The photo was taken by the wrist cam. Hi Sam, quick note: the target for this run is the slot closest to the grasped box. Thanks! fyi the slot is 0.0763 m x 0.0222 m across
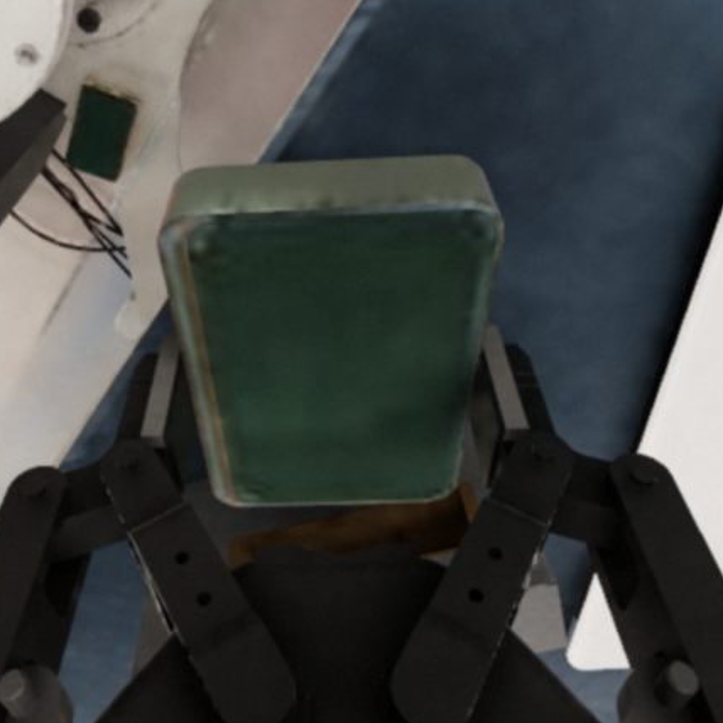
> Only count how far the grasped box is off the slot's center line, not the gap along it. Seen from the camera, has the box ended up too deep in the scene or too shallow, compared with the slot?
Too deep
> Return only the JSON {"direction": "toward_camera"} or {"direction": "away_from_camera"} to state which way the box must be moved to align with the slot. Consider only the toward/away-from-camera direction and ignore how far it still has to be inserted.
{"direction": "toward_camera"}
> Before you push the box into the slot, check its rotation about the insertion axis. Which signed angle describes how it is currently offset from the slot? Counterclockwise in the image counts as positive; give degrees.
-4°
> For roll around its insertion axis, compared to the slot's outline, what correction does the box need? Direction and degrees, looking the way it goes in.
Counterclockwise 4°
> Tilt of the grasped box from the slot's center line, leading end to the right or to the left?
Left
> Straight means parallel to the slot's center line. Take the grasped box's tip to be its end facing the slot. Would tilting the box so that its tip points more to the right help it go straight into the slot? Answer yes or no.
yes
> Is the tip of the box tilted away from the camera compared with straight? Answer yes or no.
yes
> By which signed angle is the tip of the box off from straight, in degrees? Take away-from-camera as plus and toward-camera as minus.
+12°
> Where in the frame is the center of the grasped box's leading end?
(333, 478)
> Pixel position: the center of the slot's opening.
(350, 541)
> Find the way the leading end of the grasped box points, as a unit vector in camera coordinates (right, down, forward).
[0.04, 0.75, 0.66]
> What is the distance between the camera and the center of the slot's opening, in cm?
23.2 cm
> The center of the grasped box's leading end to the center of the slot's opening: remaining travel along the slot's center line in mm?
19.2 mm
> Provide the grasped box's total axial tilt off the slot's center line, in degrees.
17
